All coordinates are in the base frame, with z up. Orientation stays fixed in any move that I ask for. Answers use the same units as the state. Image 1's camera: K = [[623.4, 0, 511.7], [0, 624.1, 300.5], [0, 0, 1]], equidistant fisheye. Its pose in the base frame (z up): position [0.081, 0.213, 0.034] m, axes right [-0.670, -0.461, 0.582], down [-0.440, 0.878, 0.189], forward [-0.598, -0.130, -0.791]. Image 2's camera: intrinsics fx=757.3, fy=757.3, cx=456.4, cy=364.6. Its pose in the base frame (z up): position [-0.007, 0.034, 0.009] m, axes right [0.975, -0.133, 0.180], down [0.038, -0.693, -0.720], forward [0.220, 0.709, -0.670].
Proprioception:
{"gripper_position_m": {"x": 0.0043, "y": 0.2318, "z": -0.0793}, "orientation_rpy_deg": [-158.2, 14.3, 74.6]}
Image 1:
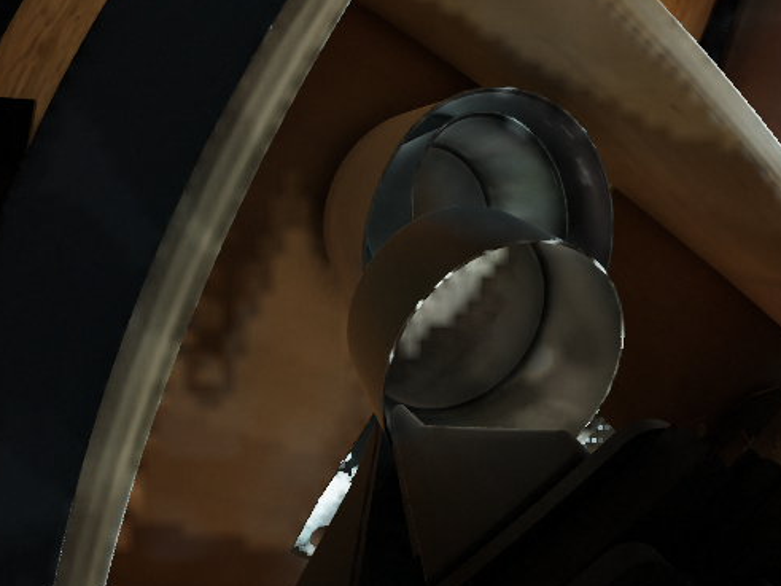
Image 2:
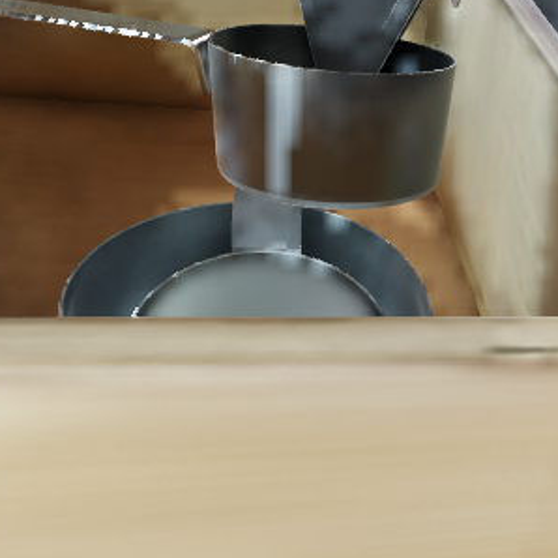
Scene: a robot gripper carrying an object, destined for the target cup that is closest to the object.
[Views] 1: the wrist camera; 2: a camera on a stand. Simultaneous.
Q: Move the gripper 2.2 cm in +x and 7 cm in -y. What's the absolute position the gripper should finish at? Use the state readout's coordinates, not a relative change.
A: {"x": 0.0263, "y": 0.1618, "z": -0.0793}
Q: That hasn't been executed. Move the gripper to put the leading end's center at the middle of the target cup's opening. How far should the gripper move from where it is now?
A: {"x": -0.0144, "y": -0.0262, "z": -0.0198}
